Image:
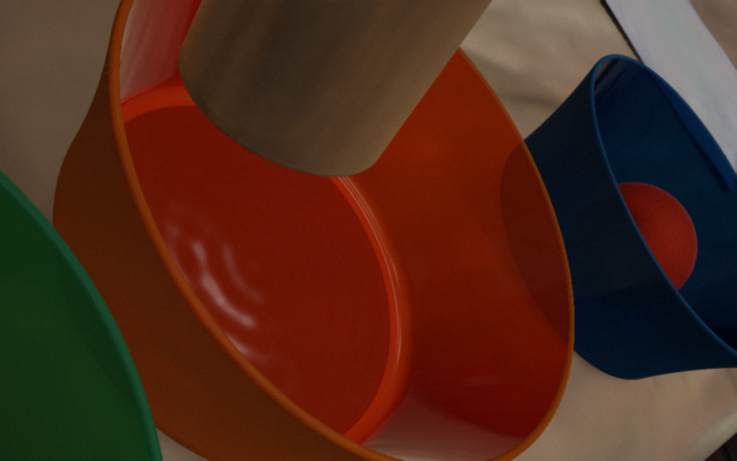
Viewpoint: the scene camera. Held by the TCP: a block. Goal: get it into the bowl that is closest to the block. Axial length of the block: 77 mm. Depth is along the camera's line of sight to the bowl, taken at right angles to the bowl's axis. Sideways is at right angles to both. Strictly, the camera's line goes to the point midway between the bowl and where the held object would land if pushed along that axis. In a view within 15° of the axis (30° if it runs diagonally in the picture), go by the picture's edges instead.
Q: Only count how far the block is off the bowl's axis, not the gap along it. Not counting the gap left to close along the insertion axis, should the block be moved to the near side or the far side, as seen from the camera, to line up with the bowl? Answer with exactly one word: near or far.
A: far

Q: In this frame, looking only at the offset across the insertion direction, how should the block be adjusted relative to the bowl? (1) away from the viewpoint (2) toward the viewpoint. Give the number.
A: 1

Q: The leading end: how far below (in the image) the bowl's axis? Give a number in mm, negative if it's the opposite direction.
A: -22.9

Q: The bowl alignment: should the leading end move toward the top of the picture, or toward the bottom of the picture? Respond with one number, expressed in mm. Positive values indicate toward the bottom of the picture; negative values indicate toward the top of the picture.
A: +22.9

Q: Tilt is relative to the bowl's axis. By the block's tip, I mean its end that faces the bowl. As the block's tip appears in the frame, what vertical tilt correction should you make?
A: Tip tilted up

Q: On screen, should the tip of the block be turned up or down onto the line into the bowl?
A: up
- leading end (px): (283, 100)
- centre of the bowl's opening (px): (390, 173)
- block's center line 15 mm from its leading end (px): (322, 30)
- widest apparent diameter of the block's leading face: 225 px
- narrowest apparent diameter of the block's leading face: 113 px
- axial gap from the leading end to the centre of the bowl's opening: 6.9 mm
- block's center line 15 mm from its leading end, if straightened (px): (338, 51)
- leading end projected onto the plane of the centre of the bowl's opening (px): (260, 121)
